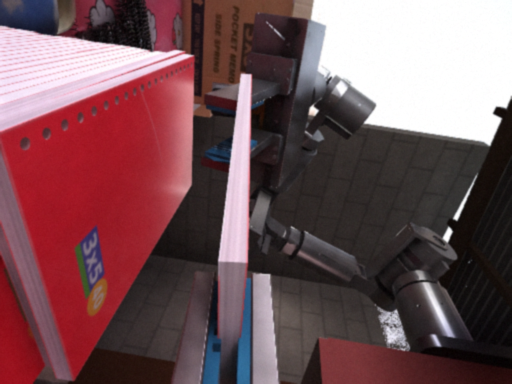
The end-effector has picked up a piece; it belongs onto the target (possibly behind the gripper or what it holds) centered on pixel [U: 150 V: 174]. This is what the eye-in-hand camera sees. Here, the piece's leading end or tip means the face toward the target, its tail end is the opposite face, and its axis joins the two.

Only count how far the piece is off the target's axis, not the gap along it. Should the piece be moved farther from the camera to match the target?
No

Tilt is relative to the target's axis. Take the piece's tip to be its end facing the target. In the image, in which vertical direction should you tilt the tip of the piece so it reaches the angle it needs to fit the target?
Up

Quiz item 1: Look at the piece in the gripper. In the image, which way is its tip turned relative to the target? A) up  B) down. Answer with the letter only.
B

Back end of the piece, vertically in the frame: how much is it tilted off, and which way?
6°, up

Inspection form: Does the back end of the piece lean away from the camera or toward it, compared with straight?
The back end leans 4° away from the camera.

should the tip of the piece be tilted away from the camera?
yes

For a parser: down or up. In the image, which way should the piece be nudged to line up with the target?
up
